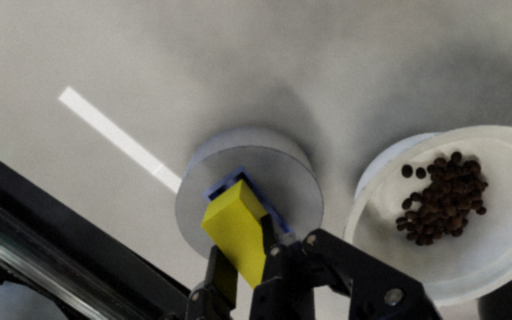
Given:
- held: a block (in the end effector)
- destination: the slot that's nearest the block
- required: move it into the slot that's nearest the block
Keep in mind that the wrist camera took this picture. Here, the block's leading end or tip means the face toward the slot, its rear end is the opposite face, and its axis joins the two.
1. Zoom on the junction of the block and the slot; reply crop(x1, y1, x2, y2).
crop(140, 150, 310, 320)
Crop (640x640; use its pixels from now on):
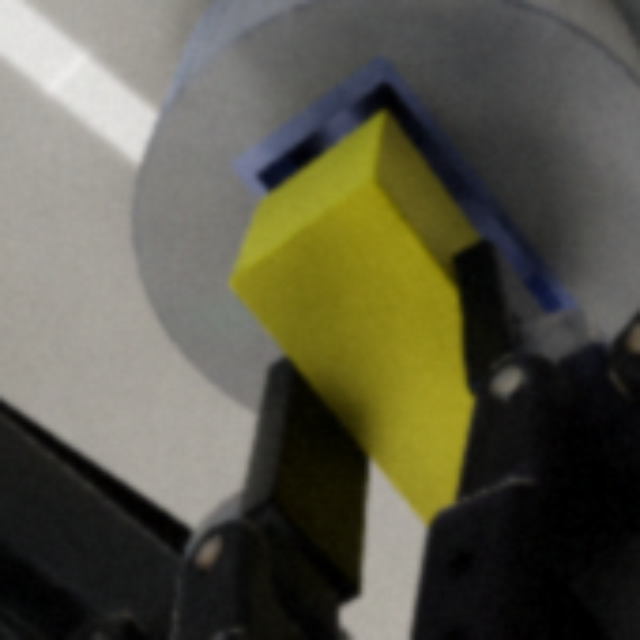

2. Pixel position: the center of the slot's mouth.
(414, 243)

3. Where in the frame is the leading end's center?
(414, 277)

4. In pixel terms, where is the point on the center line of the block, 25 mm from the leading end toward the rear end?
(412, 356)

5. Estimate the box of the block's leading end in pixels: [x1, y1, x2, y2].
[251, 108, 569, 431]

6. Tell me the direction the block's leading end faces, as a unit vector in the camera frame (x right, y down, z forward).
[-0.01, -0.31, 0.95]

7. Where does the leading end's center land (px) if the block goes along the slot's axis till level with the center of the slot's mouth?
(413, 243)

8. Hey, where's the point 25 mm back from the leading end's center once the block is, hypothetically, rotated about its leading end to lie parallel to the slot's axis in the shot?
(415, 370)

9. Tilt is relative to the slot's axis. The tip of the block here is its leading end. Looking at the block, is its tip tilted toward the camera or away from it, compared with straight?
away

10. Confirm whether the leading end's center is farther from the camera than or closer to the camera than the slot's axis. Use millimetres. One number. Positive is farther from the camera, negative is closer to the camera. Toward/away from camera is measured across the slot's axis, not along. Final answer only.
0
